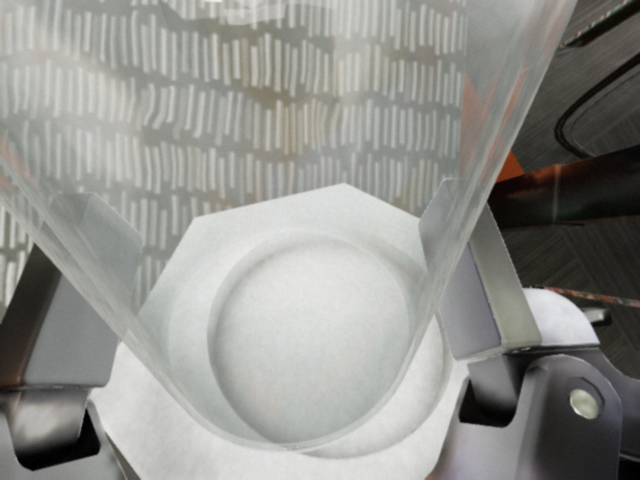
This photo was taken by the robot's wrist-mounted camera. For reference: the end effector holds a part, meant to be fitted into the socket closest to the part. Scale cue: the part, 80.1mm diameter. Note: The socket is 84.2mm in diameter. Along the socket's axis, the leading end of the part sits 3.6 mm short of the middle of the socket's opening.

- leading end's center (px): (291, 310)
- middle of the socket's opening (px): (331, 311)
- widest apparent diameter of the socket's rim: 249 px
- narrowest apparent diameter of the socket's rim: 230 px
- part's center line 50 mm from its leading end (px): (278, 185)
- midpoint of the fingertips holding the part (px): (280, 178)
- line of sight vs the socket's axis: 28.8°
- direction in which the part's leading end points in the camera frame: [-0.01, 0.71, 0.70]
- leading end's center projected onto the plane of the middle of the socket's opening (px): (292, 315)
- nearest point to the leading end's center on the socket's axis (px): (332, 305)
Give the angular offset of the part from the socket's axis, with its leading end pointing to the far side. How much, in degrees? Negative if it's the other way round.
-3.4
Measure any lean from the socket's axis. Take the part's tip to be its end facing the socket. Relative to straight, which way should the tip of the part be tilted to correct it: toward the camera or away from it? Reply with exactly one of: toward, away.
away
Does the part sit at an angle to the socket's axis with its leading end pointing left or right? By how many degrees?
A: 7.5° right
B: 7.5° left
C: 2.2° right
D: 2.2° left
C
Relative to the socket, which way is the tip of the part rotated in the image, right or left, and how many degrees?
Right, 2.2 degrees
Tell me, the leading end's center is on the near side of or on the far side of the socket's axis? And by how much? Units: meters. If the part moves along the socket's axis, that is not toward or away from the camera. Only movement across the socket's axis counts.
near side, 0.0023 m
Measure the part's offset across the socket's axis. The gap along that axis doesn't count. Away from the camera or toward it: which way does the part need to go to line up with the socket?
away
